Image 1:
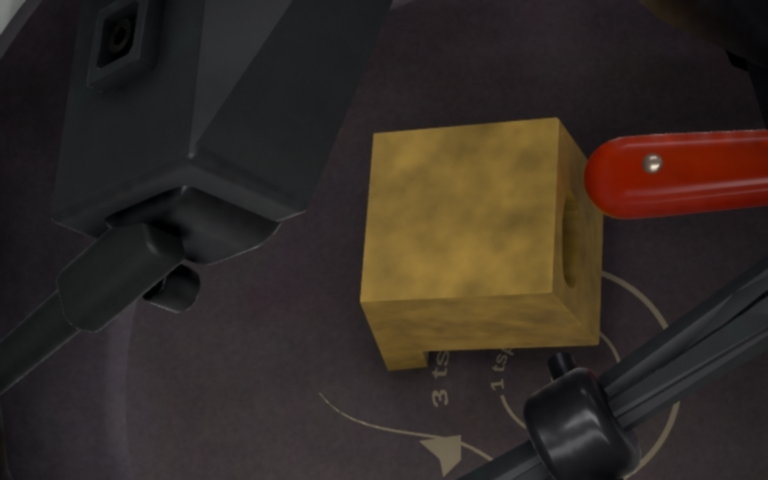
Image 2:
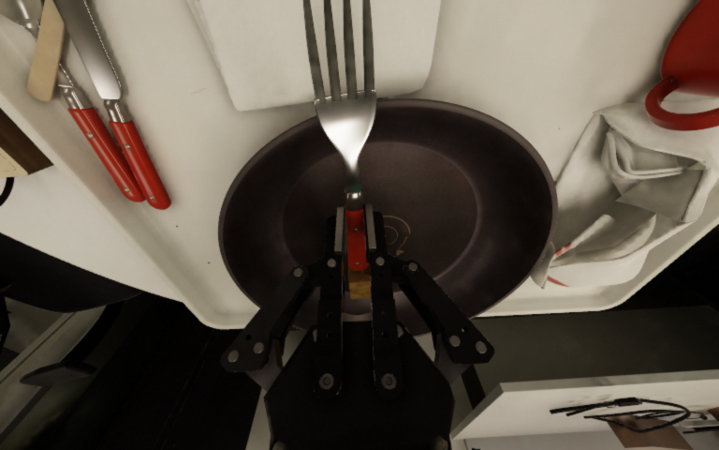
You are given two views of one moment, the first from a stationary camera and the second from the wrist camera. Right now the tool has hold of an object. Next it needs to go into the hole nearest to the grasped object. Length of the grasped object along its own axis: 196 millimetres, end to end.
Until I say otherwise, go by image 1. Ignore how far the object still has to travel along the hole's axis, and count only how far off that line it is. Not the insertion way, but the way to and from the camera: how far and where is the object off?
6 mm too far from the camera
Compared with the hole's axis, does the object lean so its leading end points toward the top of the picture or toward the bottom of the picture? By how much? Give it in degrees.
0°
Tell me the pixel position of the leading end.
(584, 181)
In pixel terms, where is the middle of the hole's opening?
(570, 238)
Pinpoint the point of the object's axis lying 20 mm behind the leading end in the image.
(670, 174)
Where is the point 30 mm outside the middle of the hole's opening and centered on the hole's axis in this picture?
(700, 231)
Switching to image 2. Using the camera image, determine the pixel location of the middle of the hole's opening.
(373, 269)
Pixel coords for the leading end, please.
(358, 268)
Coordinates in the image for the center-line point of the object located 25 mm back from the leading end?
(357, 255)
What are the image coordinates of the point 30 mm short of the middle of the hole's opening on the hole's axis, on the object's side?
(374, 253)
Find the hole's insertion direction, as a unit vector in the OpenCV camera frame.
[0.01, 0.61, 0.79]
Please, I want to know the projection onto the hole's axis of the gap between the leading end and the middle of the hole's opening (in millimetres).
3
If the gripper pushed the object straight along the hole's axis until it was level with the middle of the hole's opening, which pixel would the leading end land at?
(358, 269)
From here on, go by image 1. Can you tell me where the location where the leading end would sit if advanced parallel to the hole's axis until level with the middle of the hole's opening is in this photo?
(573, 181)
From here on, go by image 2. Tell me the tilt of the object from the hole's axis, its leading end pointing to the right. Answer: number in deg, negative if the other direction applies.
1
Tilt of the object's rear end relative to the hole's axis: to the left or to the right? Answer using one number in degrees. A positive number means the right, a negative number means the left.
-1
